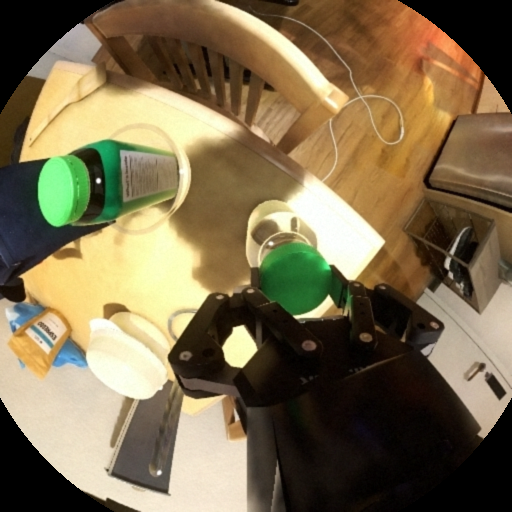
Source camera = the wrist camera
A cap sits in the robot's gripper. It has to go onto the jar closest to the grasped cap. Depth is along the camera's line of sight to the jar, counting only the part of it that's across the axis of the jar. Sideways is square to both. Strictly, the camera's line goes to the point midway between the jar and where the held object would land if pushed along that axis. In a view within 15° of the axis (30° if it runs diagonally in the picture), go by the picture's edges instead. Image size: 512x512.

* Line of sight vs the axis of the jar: 26°
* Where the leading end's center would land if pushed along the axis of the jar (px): x=288, y=262
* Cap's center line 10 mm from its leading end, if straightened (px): x=295, y=282
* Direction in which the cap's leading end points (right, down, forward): [-0.03, -0.39, 0.92]
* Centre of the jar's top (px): x=286, y=259
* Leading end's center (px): x=293, y=276
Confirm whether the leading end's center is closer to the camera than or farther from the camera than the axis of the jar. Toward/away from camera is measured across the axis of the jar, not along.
Farther
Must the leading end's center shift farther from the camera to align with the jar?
No
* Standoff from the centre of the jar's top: 27.0 mm
